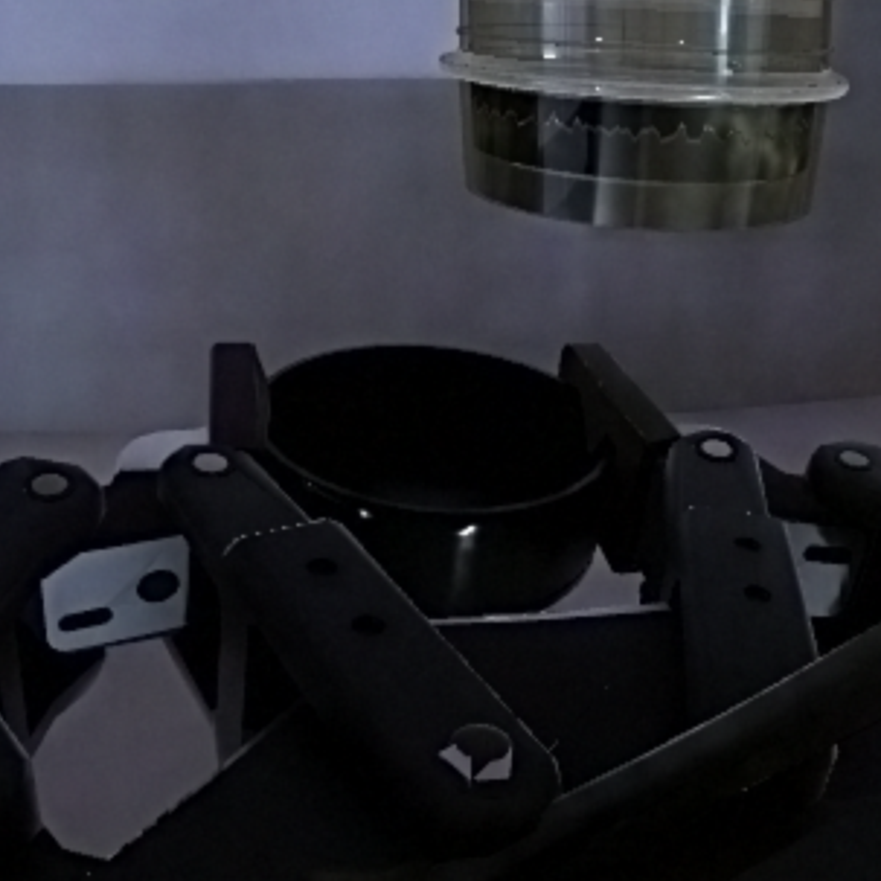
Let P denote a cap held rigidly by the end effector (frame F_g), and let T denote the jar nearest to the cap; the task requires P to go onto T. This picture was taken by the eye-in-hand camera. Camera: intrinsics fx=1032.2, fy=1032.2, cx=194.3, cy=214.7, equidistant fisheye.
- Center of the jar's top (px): (638, 188)
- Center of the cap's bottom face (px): (433, 415)
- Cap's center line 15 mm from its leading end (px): (422, 502)
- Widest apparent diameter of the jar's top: 346 px
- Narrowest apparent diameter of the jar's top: 72 px
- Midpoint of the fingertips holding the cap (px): (407, 396)
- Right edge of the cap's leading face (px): (618, 438)
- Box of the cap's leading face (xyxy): [247, 342, 617, 515]
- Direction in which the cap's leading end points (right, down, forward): [0.02, -0.96, -0.28]
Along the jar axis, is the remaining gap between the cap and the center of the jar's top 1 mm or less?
No
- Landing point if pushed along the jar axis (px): (443, 182)
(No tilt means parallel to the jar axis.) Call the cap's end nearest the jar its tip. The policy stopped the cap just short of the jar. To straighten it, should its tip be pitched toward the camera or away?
Its tip should be pitched away from the camera.
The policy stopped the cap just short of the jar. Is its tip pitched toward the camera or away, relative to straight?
Its tip is pitched toward the camera.
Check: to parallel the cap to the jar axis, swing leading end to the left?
Yes
